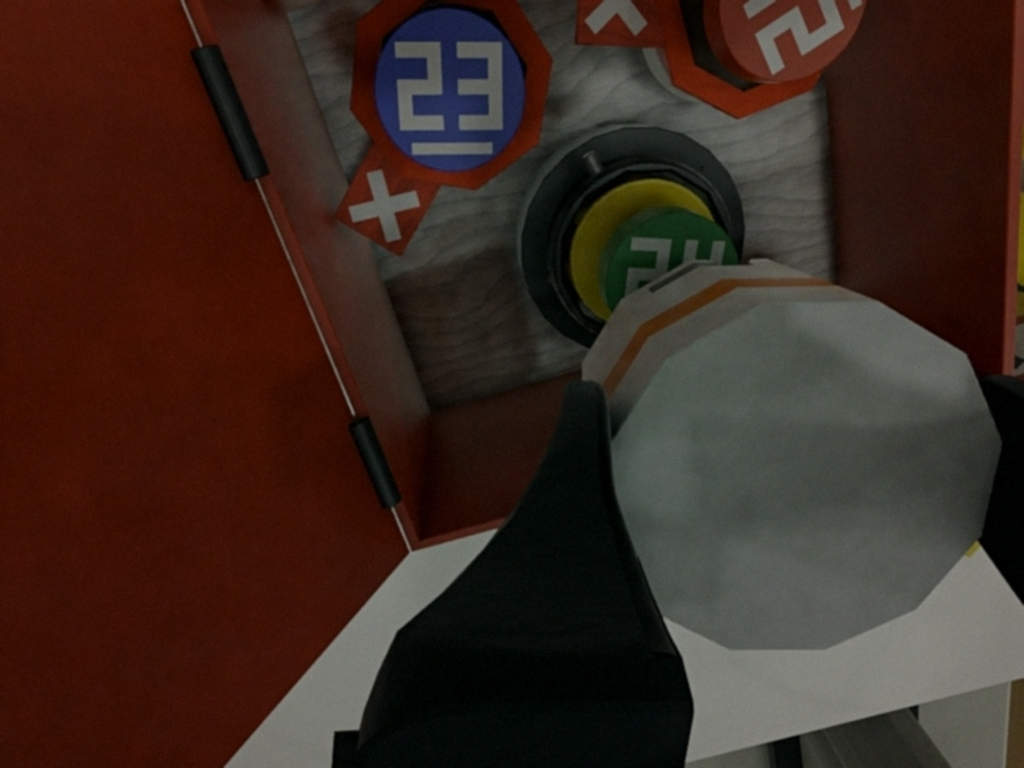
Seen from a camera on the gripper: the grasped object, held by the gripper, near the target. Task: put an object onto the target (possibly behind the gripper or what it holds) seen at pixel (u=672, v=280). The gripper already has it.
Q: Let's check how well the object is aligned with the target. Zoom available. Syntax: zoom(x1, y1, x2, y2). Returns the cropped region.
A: zoom(470, 50, 1020, 600)
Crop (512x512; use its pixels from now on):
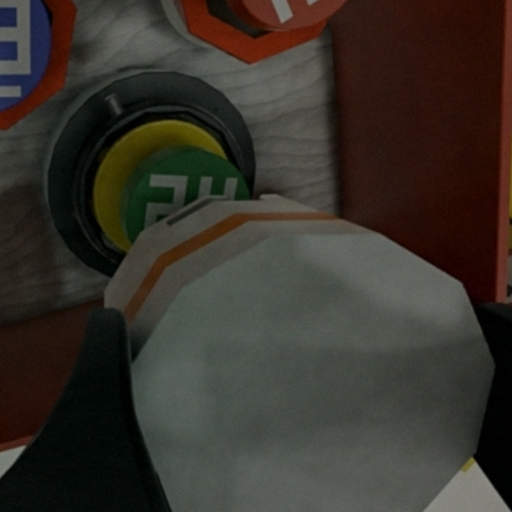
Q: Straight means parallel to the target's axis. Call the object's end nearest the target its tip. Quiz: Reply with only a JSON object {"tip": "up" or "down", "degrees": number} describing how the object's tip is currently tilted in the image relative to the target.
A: {"tip": "down", "degrees": 5}
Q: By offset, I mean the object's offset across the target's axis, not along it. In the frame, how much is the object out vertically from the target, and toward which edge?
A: 21.9 mm, toward the bottom edge
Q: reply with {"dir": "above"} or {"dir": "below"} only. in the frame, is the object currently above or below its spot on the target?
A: {"dir": "below"}
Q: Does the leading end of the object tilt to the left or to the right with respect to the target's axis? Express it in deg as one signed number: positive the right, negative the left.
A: 5
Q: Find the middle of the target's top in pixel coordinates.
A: [188, 214]
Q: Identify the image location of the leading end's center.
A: [229, 321]
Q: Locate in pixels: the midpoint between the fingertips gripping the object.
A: [282, 363]
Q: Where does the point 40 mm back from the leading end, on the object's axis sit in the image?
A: [288, 391]
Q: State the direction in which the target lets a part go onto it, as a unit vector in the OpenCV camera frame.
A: [-0.07, -0.40, 0.92]
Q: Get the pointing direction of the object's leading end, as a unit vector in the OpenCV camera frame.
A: [0.02, -0.31, 0.95]
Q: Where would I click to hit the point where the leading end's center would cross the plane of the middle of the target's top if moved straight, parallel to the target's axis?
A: [204, 292]
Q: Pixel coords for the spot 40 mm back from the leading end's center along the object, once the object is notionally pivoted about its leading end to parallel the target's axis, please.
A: [304, 408]
